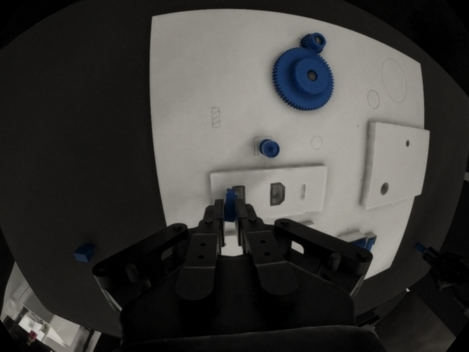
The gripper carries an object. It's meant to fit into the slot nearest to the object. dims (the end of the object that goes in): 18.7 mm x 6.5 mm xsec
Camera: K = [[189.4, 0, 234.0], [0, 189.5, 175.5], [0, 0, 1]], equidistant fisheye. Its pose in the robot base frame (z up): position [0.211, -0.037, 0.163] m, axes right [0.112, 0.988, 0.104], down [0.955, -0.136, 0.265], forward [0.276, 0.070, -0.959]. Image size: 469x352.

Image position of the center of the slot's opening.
x=238, y=198

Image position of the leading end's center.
x=228, y=197

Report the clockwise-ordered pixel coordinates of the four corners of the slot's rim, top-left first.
x=234, y=188, x=242, y=187, x=243, y=207, x=235, y=207

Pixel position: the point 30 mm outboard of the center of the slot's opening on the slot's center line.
x=243, y=212

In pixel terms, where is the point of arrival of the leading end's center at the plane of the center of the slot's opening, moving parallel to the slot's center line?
x=228, y=195

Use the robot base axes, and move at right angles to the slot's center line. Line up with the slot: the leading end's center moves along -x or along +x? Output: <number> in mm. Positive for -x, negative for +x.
-4

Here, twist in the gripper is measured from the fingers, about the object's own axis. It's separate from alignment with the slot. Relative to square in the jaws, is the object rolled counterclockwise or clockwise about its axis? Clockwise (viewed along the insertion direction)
clockwise

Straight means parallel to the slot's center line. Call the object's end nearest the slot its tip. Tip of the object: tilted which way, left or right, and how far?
6° to the right

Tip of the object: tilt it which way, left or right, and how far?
6° to the left

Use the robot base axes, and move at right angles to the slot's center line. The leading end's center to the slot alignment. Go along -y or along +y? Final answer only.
+y

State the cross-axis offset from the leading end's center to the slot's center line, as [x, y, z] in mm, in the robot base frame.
[4.3, 9.3, 0.0]

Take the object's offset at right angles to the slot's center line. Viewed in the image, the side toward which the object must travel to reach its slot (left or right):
Right

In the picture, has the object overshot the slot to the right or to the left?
It has overshot to the left.

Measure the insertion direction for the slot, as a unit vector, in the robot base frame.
[0.00, 0.00, -1.00]

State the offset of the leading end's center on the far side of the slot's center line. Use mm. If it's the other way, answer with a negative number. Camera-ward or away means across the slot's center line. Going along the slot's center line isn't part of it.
-5

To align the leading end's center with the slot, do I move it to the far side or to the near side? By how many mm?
far side, 5 mm

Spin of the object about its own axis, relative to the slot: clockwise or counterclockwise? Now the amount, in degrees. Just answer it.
clockwise, 14°

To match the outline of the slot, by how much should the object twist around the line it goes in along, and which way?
Anticlockwise, 14°.

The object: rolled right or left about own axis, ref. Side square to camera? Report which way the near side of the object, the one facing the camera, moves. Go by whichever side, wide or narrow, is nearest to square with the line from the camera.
right

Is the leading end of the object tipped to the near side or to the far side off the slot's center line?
near side
